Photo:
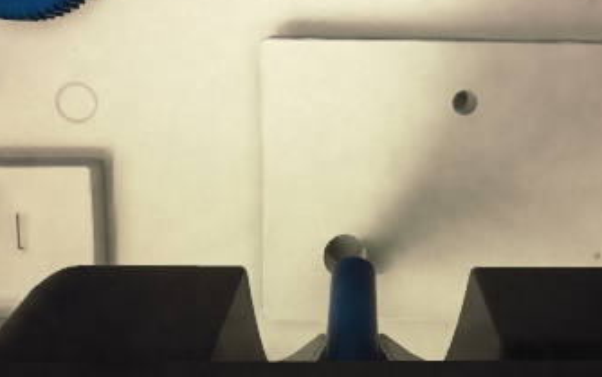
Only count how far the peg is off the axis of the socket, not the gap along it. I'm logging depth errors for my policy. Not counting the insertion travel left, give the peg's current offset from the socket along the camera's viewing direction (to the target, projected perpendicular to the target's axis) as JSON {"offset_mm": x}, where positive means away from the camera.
{"offset_mm": 4}
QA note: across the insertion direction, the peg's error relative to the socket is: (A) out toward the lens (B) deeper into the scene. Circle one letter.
B
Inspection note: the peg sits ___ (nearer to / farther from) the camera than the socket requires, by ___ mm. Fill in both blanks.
Farther from, 4 mm
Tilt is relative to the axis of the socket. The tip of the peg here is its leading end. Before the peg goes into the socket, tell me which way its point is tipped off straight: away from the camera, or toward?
Toward
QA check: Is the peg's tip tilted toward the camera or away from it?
The tip is tilted 14° toward the camera.
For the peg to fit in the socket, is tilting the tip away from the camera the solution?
Yes
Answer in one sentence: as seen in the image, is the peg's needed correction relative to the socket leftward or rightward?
Its needed correction is leftward.
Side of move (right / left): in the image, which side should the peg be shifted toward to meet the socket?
Left
